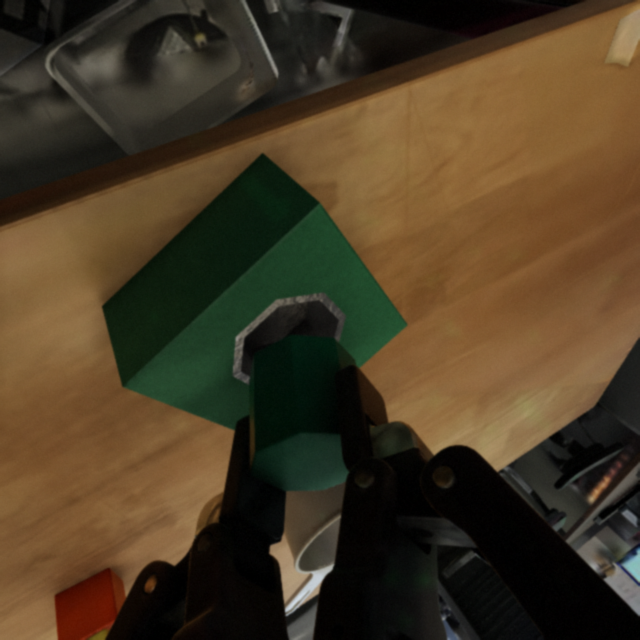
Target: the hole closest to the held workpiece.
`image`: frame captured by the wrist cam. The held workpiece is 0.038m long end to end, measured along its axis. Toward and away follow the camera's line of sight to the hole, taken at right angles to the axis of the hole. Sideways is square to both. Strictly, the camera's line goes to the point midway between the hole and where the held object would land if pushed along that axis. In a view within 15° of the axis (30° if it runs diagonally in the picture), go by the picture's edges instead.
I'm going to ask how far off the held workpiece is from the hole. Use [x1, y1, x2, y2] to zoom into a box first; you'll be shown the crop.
[200, 290, 450, 540]
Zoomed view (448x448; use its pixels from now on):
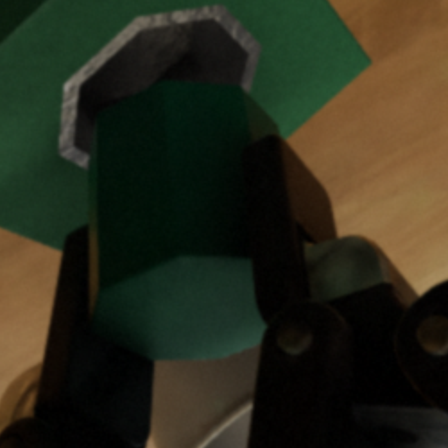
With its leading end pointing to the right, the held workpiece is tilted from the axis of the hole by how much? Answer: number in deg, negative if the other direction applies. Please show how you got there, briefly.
Leading end at (182, 142)
30 mm back along its center line: (196, 273)
If it were straight, that would be at (256, 253)
The difference has a component of 60.8 px to the left
At about 5.58 px/mm, that's 60.8 / 5.58 = 10.9 mm
Its rear end leans asin(10.9 / 30) = 21° that way, so its leading end points to the right
So: 21
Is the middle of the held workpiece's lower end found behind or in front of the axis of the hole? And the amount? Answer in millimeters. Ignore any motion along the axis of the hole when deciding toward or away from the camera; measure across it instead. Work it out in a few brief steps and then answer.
Leading end at (182, 142), hole at (163, 98)
Gap along the axis ≈ 9.0 mm
Pushed straight in, it lands at (163, 114)
Its miss has a component of 13.0 px away from the viewer
Scale that way ≈ 2.97 px/mm
Offset = 13.0 / 2.97 = 4.4 mm
So: Behind, 4.4 mm
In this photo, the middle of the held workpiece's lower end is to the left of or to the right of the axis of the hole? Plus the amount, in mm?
Left, 1.9 mm
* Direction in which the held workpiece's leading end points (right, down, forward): [-0.12, -0.70, 0.70]
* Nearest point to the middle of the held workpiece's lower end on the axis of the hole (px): (182, 126)
